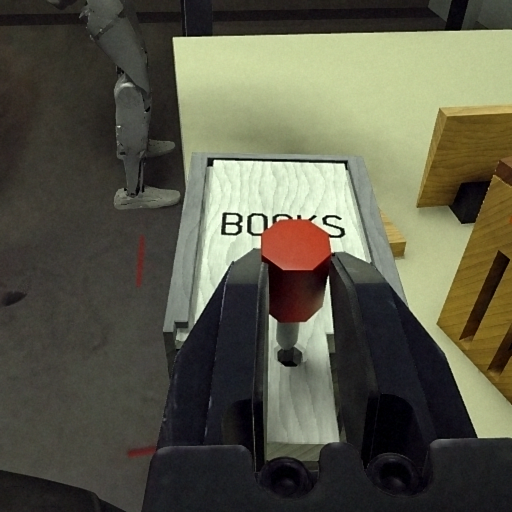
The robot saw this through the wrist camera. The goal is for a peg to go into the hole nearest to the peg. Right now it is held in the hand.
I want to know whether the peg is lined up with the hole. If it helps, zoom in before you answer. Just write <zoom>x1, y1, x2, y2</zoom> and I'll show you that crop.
<zoom>230, 260, 360, 390</zoom>
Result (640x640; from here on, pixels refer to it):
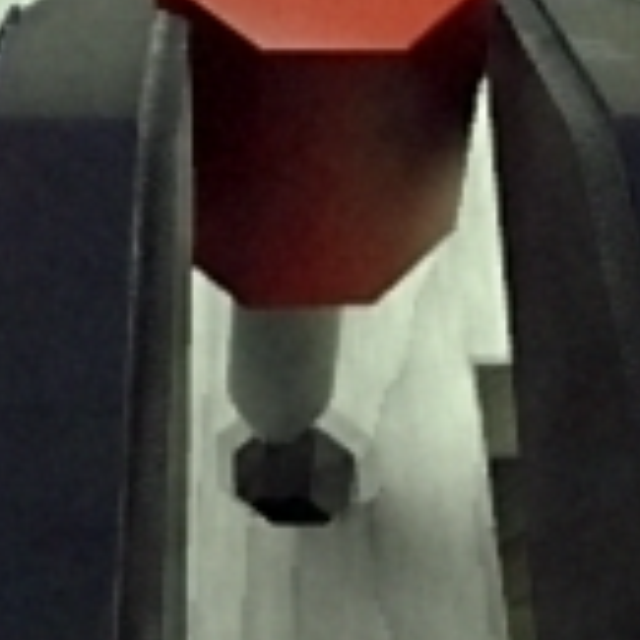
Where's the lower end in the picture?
(276, 421)
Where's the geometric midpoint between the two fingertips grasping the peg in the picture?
(306, 49)
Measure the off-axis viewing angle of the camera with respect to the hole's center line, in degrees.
38.3
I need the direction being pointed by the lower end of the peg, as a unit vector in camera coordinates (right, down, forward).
[-0.01, 0.65, 0.76]
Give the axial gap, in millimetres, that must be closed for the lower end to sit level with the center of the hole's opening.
3.2 mm
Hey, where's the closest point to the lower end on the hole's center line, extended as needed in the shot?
(300, 428)
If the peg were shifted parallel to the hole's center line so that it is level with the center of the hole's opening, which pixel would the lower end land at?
(272, 456)
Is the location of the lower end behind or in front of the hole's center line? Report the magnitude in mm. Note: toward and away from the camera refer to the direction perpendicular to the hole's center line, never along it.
0.3 mm behind
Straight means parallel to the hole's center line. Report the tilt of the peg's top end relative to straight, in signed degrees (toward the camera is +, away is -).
+8.5°
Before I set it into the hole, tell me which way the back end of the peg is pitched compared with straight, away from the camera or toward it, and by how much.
Toward the camera by 8.5°
